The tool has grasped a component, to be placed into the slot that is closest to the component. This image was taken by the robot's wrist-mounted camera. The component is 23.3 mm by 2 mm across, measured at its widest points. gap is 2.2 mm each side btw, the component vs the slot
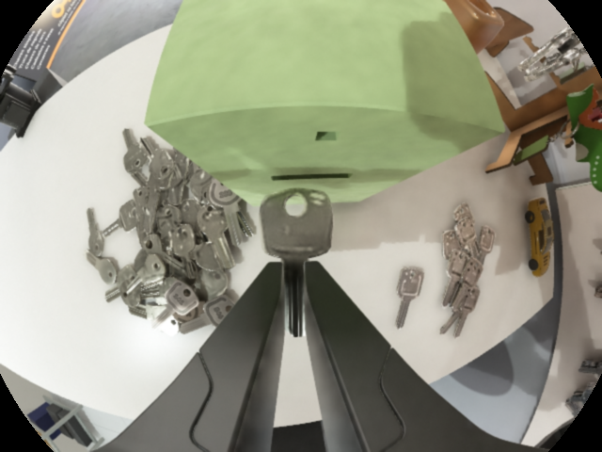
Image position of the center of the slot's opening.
[312, 176]
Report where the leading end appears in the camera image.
[294, 188]
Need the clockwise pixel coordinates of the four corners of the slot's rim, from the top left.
[270, 176], [353, 173], [349, 177], [272, 180]
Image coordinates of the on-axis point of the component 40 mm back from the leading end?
[297, 317]
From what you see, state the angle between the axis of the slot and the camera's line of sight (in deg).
76 degrees
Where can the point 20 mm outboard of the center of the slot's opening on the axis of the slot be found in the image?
[315, 235]
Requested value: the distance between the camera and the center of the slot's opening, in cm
7.9 cm
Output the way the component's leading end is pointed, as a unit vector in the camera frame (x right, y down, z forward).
[-0.02, -1.00, 0.07]
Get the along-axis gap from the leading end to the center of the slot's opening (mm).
5.0 mm
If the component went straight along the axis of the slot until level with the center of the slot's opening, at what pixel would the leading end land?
[293, 172]
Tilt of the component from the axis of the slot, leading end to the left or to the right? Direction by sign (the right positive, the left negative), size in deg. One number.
2
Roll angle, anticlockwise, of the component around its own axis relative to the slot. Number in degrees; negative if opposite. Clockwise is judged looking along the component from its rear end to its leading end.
15
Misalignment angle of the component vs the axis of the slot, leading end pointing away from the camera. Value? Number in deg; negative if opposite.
2
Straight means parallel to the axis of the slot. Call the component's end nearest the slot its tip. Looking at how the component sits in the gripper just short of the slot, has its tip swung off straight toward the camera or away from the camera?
Its tip has swung 2° away from the camera.
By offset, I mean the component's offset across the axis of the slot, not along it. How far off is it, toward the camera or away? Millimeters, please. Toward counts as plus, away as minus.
+6.6 mm
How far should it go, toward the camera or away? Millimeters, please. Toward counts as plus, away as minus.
-6.6 mm
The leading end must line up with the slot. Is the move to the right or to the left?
Right
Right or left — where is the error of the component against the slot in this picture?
Left
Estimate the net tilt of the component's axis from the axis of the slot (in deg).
3 degrees
